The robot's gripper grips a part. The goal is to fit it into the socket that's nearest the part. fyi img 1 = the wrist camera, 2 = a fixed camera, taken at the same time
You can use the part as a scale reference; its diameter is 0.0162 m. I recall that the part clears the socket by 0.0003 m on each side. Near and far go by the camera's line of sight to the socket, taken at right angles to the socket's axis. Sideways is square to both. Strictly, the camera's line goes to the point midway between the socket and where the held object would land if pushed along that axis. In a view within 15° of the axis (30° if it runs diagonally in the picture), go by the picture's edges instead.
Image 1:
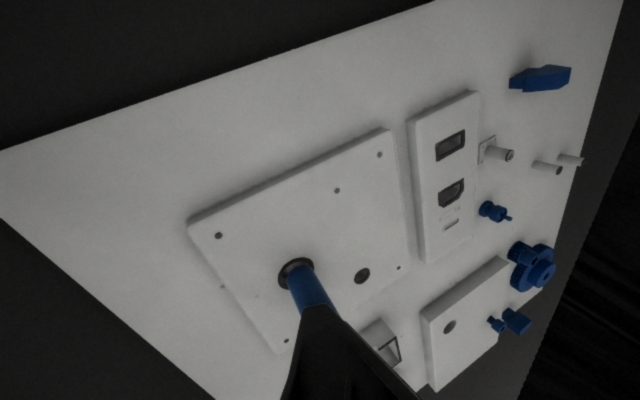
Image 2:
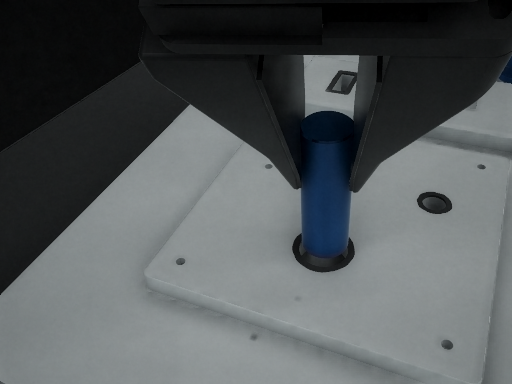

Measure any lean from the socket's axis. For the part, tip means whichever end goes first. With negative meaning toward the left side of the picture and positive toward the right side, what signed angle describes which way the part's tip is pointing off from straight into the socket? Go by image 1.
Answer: +3°
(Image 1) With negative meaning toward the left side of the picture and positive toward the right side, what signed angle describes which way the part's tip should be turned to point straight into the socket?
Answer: -3°
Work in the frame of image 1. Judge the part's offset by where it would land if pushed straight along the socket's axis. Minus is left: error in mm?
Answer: 1.0 mm
